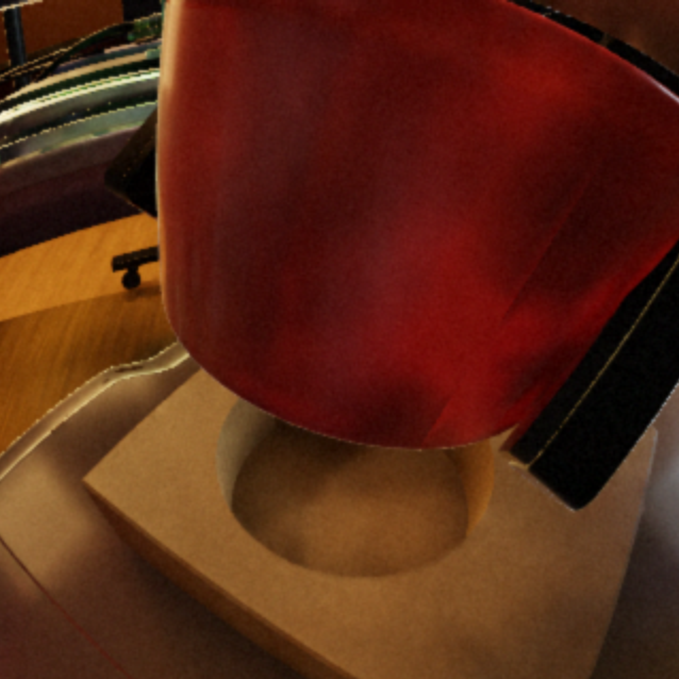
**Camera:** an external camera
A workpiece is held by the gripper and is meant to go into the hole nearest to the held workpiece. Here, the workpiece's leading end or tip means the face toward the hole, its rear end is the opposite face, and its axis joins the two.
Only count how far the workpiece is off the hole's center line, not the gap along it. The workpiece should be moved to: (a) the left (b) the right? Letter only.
b
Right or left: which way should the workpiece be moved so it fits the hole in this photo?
right
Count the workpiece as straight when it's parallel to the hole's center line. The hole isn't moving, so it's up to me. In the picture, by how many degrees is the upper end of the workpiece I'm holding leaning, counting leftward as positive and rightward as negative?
-10°
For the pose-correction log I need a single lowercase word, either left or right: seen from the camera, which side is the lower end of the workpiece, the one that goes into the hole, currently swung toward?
left
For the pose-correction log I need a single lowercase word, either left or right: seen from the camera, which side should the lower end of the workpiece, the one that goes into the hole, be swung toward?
right
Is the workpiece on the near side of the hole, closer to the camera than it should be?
Yes
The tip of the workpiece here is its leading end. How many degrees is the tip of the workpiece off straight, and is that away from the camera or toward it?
3°, away from the camera
